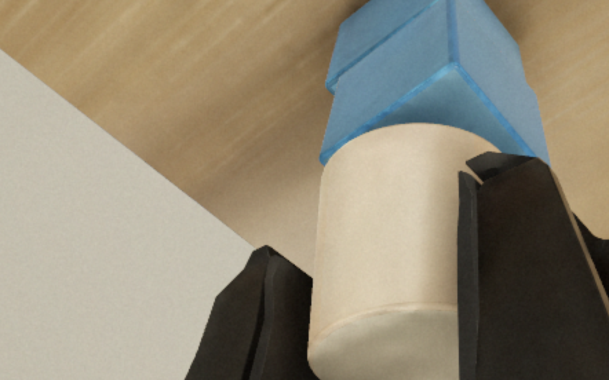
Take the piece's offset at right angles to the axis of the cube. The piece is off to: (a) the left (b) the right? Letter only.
a
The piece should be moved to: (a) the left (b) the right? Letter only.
b
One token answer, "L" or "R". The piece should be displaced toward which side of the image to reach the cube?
R
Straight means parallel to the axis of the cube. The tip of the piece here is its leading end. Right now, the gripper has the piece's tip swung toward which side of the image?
Left
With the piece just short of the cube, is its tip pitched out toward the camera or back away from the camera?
Out toward the camera
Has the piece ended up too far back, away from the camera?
No
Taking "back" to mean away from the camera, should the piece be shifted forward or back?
back
